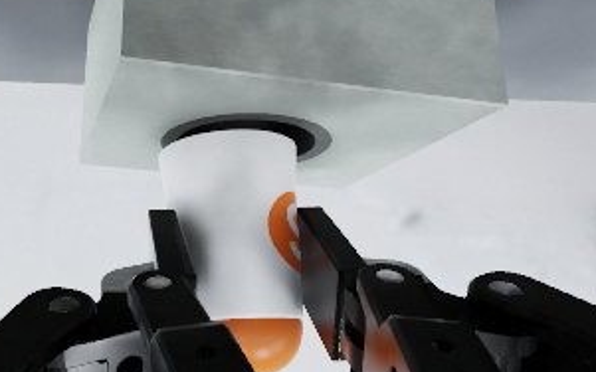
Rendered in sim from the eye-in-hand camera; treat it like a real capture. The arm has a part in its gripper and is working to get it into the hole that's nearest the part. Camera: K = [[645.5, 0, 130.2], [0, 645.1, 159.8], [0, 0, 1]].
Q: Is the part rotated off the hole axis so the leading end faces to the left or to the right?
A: Left
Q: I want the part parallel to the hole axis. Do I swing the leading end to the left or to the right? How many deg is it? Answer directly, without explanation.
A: 4° right
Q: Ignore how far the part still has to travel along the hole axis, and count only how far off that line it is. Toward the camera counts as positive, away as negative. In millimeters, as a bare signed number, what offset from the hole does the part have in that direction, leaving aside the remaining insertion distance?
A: 3.0
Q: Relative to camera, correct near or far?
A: Far
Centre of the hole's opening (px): [244, 144]
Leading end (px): [226, 154]
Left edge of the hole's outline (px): [176, 145]
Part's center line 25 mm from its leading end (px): [234, 246]
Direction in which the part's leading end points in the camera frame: [-0.03, -0.95, 0.32]
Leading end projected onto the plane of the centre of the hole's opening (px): [226, 141]
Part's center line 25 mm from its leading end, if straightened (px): [226, 246]
